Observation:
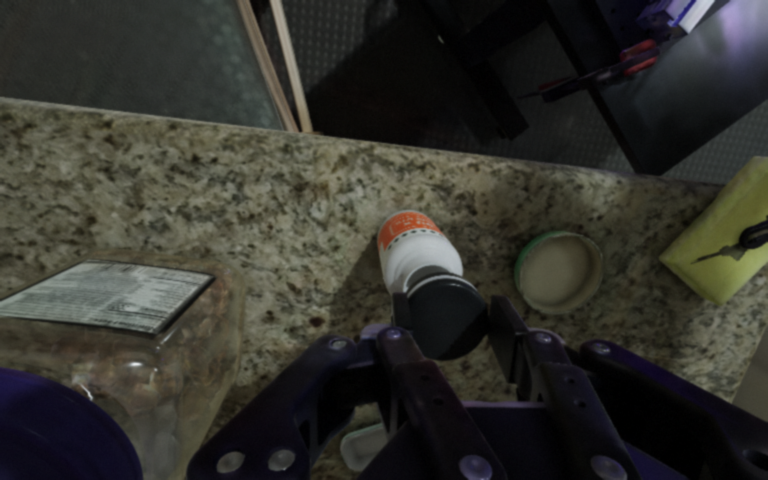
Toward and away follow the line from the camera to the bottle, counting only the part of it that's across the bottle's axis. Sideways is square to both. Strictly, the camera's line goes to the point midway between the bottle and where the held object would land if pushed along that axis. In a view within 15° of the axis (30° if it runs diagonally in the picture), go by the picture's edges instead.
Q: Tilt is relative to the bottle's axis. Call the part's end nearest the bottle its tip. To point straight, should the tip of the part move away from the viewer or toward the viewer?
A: toward

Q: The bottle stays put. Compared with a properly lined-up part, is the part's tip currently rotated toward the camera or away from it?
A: The tip is rotated 3.9° away from the camera.

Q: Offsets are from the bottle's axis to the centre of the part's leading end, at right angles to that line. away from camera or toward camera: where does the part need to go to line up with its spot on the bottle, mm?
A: away from camera, 1.9 mm

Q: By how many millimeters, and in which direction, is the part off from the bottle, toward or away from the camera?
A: 1.9 mm toward the camera
